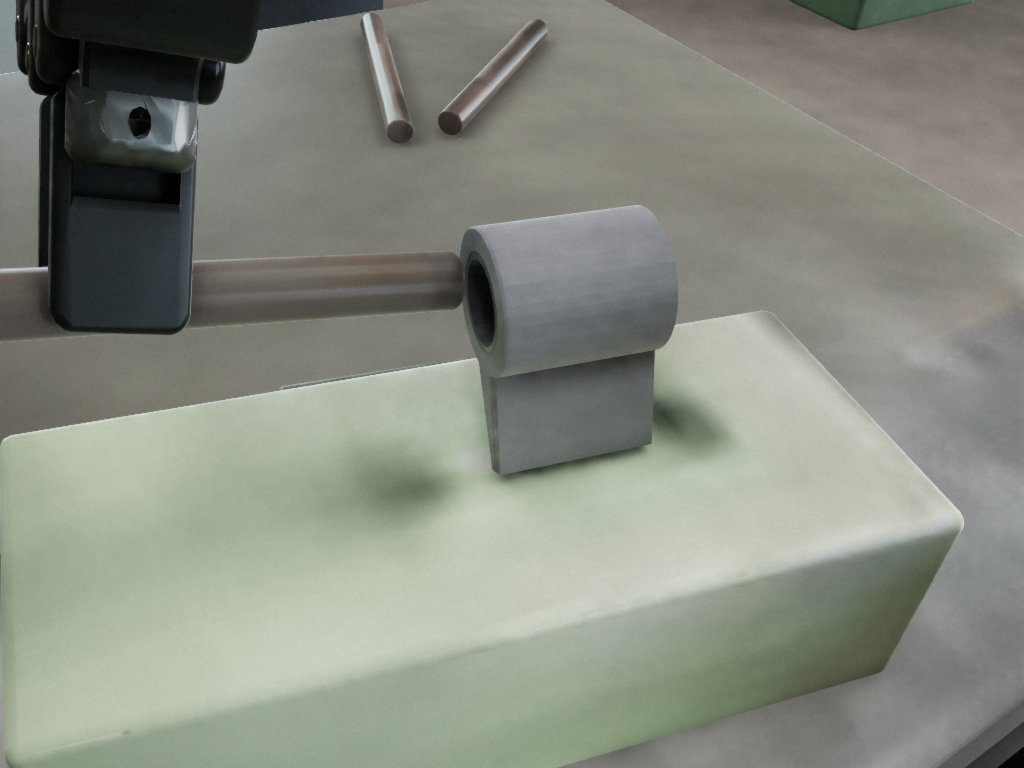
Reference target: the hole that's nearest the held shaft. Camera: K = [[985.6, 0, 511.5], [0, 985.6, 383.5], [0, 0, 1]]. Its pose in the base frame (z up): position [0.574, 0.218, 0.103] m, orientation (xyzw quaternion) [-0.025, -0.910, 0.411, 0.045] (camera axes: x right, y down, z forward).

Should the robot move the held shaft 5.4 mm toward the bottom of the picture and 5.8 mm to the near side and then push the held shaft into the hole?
Not yet. Tilt the held shaft's back end 4 deg toward the bottom of the picture and 11 deg to the far side, pivoting on its leading end. Then make that move, and push it straight in.

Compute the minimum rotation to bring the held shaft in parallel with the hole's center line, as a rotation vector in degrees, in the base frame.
[-2, 10, -6]

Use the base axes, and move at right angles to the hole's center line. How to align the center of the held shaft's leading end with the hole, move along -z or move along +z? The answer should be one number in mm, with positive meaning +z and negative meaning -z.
-0.7

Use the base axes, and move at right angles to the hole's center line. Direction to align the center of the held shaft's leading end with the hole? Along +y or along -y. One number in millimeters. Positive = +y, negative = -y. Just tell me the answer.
+7.6

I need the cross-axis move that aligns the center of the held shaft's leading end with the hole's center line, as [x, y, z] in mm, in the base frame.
[-1.9, 7.6, -0.7]

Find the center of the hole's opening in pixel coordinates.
(480, 303)

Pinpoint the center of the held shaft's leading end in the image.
(454, 280)

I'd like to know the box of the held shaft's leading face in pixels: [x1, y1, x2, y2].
[442, 250, 467, 310]

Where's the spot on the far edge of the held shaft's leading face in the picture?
(442, 282)

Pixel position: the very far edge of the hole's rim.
(469, 304)

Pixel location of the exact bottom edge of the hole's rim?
(487, 347)

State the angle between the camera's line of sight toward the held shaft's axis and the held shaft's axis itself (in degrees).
65 deg

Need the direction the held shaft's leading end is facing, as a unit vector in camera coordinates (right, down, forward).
[0.88, -0.10, 0.46]

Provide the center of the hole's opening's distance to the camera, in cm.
19.8 cm

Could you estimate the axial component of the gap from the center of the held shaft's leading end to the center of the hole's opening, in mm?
3.2 mm

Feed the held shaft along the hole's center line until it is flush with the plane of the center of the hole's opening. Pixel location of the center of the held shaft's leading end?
(469, 278)

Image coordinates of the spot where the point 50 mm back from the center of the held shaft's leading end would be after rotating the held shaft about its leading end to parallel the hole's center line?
(201, 317)

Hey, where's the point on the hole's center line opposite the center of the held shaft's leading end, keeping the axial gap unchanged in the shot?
(465, 305)
